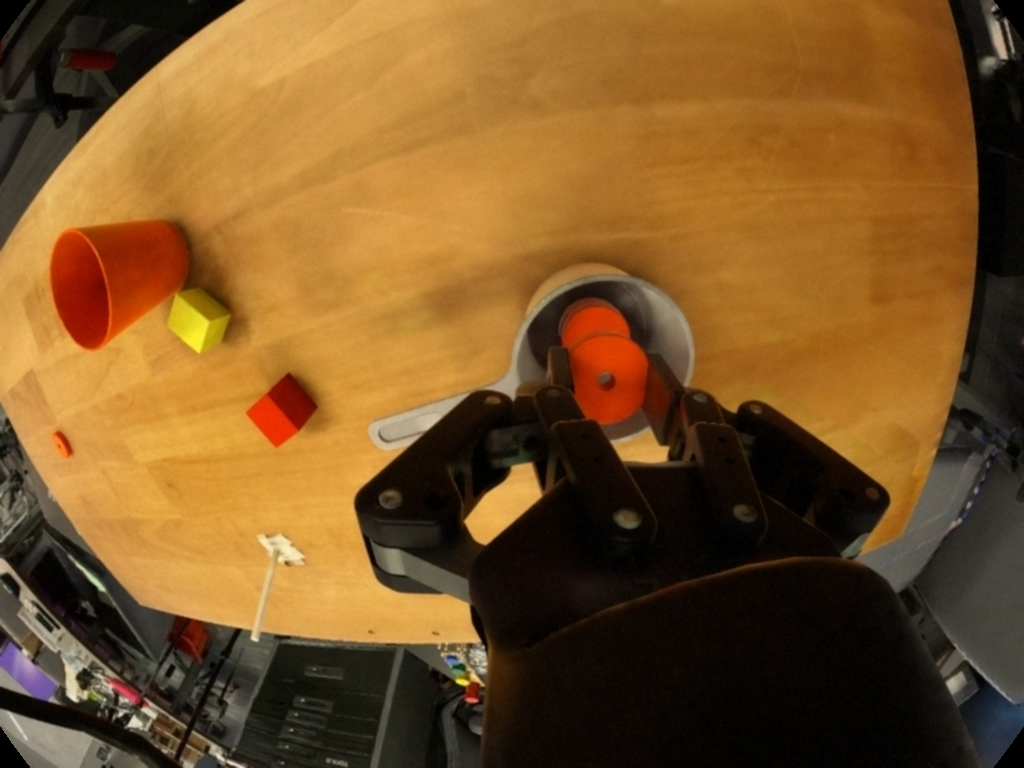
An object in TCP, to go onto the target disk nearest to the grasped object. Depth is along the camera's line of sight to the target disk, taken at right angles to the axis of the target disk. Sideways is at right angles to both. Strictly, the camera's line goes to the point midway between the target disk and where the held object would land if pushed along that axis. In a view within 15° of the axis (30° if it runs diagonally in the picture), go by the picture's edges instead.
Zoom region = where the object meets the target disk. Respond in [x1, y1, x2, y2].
[510, 220, 740, 450]
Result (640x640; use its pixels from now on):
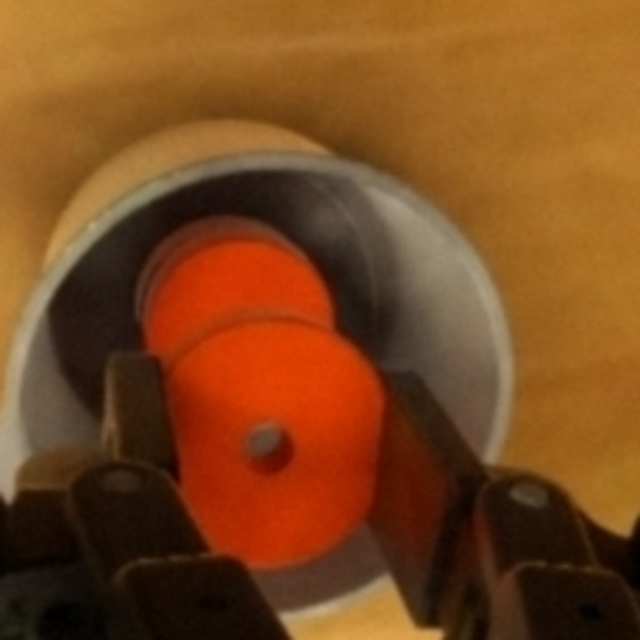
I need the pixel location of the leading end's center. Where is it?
(258, 429)
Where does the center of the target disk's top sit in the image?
(241, 332)
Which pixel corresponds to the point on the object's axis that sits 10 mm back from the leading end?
(271, 447)
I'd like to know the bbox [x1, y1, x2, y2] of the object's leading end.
[136, 306, 377, 545]
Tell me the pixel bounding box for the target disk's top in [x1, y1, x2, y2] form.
[148, 240, 334, 417]
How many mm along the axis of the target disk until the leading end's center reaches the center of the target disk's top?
53 mm
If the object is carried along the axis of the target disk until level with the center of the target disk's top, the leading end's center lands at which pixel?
(213, 307)
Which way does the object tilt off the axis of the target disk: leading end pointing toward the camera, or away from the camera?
away
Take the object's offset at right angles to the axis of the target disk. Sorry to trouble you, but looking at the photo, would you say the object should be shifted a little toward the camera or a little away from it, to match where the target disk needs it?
away
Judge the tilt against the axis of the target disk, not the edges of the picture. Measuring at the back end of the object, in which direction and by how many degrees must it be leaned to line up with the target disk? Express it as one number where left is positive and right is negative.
+4.9°
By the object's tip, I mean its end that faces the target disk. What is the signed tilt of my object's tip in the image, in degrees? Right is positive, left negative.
-4.9°
